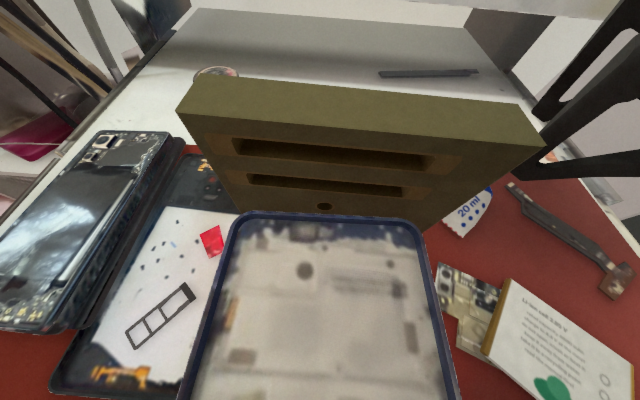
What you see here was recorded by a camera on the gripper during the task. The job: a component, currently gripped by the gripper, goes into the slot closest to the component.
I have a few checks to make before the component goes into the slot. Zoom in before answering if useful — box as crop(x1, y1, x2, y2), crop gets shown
crop(220, 60, 560, 400)
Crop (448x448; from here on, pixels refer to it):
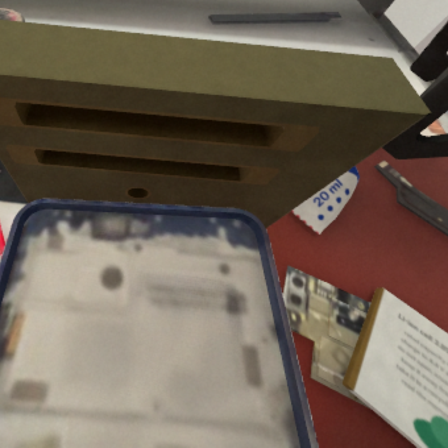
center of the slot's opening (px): [142, 165]
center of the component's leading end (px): [140, 206]
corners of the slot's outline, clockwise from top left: [32, 148], [253, 168], [242, 181], [39, 163]
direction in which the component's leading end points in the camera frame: [0.05, -0.85, 0.53]
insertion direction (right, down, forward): [0.07, -0.86, 0.50]
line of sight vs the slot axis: 56°
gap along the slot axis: 17.7 mm
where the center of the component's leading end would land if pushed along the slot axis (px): [142, 162]
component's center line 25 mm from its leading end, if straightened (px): [136, 288]

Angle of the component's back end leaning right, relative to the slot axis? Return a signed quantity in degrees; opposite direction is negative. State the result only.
1

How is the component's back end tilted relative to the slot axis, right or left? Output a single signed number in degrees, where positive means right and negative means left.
1

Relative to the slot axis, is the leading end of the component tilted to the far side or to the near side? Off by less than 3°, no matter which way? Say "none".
none

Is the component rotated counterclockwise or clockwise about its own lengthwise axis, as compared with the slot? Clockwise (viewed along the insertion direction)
counterclockwise

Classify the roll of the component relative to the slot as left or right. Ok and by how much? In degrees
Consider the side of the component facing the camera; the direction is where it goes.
3° left

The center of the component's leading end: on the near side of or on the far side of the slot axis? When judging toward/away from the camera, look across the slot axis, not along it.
near side

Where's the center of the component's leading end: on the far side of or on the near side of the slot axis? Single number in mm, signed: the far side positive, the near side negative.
-2.3
